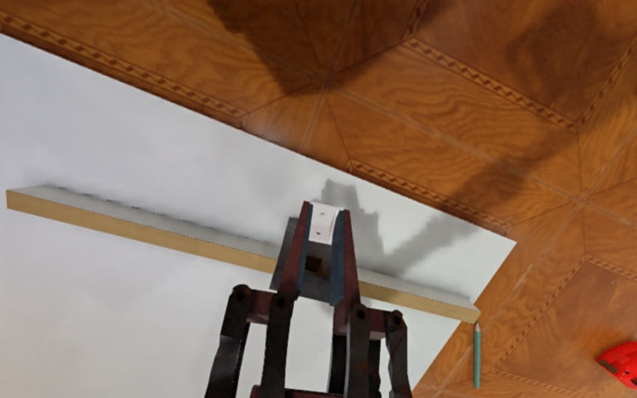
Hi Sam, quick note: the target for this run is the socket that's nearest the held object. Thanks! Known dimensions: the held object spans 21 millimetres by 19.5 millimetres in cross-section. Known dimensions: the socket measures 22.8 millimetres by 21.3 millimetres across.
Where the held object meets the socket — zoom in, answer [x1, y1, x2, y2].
[250, 180, 360, 290]
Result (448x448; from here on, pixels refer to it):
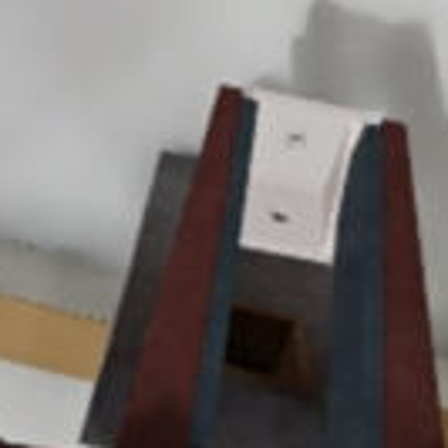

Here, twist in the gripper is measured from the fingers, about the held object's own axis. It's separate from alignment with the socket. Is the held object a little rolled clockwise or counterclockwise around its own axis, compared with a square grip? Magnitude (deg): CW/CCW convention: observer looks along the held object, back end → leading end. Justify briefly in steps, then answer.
Across its leading end, its midline runs from (226, 202) to (329, 223)
Square in the fingers, that would run from (226, 202) to (329, 223)
So it's rolled about 0°
Answer: 0°

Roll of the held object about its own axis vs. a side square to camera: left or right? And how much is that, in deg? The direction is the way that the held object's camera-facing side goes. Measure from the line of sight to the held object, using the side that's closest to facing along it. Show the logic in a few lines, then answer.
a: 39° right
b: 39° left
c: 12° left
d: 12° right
Across its leading end, its midline runs from (226, 202) to (329, 223)
Square to the camera, that would run from (228, 194) to (328, 231)
So it's rolled about 12° right
Answer: d

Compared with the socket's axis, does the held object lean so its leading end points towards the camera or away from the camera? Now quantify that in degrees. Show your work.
If it were straight, the held object would be seen about 67° from end-on
It's seen about 41° from end-on
Its back end leans 67 - 41 = 26° towards the camera, so its leading end points away from the camera
Answer: Away, 26°
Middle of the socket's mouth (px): (244, 337)
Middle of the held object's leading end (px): (278, 212)
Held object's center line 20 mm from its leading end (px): (303, 143)
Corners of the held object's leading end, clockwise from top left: (231, 165), (330, 186), (329, 263), (220, 241)
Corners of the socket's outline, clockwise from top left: (194, 295), (293, 322), (300, 383), (188, 354)
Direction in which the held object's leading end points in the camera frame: [-0.23, 0.74, 0.64]
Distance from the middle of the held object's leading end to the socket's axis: 1.9 mm
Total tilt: 26°
